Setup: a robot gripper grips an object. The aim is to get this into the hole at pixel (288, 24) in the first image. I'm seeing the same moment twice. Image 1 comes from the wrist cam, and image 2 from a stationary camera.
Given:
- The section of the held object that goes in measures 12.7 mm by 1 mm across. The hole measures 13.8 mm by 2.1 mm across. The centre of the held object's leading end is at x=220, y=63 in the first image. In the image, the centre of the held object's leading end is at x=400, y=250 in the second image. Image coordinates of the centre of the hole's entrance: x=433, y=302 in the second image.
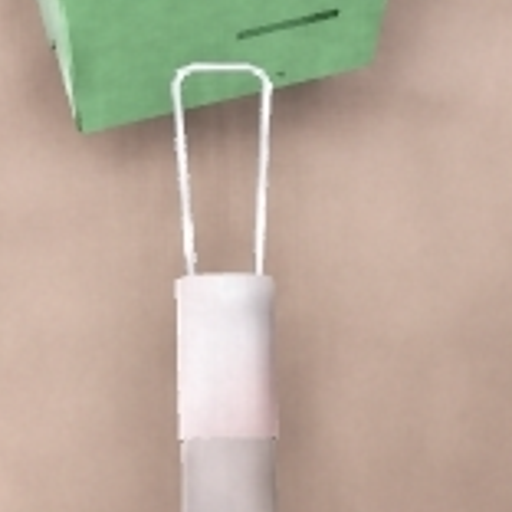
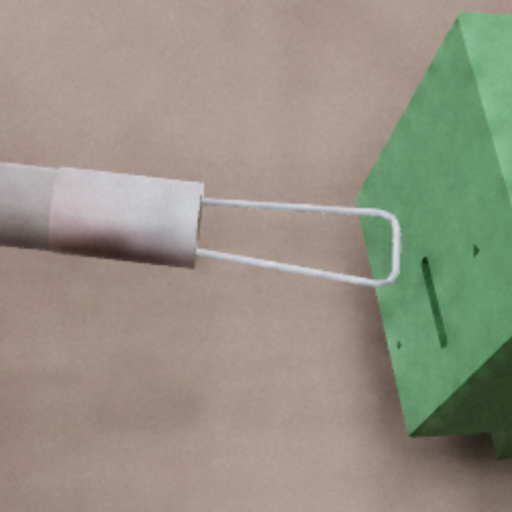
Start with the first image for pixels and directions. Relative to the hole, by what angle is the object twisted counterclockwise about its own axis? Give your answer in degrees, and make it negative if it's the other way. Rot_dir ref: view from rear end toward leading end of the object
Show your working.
Across its leading end, its midline runs from x=177, y=63 to x=264, y=63
Matched to the hole, that would run from x=177, y=63 to x=264, y=62
So it's rolled about 1° clockwise
Answer: -1

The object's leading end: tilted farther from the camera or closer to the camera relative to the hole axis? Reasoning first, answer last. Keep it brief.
If it were straight, the object would be seen about 62° from end-on
It's seen about 70° from end-on
Its rear end leans 70 - 62 = 8° farther from the camera, so its leading end points closer to the camera
Answer: closer

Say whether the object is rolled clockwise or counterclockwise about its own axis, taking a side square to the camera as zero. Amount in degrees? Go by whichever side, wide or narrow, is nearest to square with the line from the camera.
clockwise, 4 degrees

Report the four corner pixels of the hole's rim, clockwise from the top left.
x=236, y=32, x=340, y=8, x=338, y=16, x=236, y=40

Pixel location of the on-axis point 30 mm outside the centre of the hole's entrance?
x=358, y=232

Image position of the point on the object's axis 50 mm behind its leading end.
x=230, y=454

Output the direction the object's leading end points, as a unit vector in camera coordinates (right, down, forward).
[-0.02, -0.98, 0.20]

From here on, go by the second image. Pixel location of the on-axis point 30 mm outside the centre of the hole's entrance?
x=220, y=307

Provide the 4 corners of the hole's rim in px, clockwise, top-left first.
x=426, y=254, x=448, y=344, x=441, y=351, x=420, y=262

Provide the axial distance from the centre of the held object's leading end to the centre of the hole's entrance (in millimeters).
2.0 mm

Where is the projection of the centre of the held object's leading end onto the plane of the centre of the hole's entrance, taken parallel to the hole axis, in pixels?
x=413, y=250

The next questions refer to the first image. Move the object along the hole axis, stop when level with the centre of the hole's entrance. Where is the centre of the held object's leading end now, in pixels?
x=216, y=49
